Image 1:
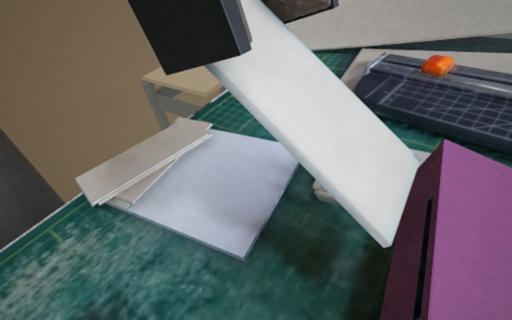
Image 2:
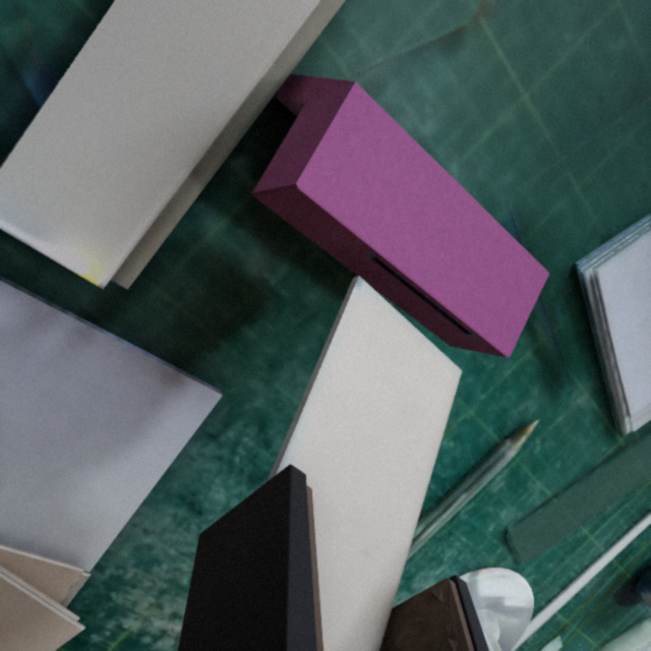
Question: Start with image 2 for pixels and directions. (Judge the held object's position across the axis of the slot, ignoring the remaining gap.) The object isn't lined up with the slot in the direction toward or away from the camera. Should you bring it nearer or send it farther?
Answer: Farther
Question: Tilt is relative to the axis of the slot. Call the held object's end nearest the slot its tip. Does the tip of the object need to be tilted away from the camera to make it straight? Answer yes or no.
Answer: no
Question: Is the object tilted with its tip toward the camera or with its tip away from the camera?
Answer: It's tilted 20° with its tip away from the camera.
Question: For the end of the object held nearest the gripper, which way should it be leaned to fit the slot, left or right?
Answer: left
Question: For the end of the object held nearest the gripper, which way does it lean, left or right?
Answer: right
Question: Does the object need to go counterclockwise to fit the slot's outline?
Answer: No
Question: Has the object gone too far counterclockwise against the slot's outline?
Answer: Yes
